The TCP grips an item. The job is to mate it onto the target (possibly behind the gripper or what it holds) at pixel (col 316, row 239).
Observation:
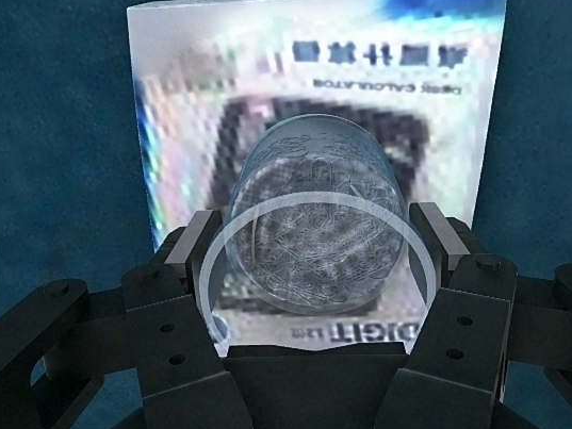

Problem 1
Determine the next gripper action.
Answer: It's lined up and straight, so guide it straight on.
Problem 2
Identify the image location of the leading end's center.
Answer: [316, 283]
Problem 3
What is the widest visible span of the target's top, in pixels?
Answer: 190
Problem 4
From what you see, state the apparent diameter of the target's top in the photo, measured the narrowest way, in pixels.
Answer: 165
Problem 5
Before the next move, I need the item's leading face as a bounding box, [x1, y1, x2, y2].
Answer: [203, 180, 430, 368]
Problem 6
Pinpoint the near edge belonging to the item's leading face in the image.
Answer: [315, 180]
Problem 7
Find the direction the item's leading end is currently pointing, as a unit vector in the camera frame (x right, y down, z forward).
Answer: [0.03, -0.41, 0.91]
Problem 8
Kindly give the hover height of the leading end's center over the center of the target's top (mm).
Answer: 23.7
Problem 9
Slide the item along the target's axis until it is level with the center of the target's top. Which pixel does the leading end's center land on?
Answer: [316, 238]
